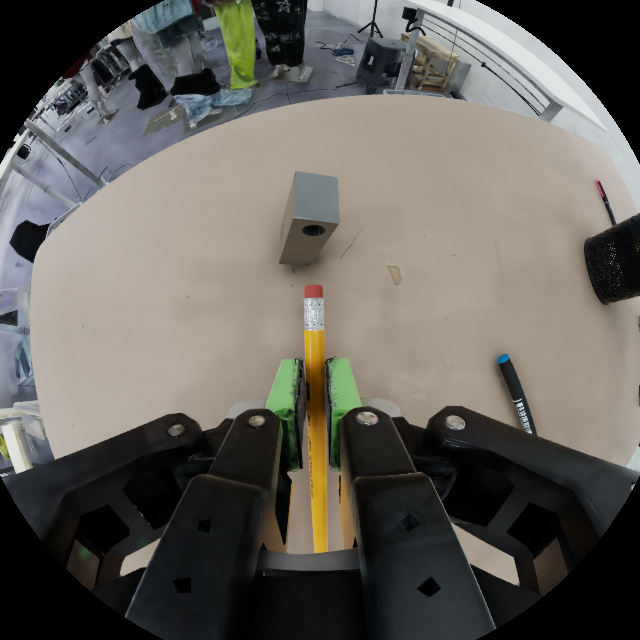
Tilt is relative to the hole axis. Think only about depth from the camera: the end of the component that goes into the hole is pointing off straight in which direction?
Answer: Toward the camera

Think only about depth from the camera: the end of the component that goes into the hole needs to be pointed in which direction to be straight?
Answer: Away from the camera

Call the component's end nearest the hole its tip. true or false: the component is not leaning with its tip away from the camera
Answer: true

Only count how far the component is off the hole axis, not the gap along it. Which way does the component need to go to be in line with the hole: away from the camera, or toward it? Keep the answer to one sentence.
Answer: It needs to go away from the camera.

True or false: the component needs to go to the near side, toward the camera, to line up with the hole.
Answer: False
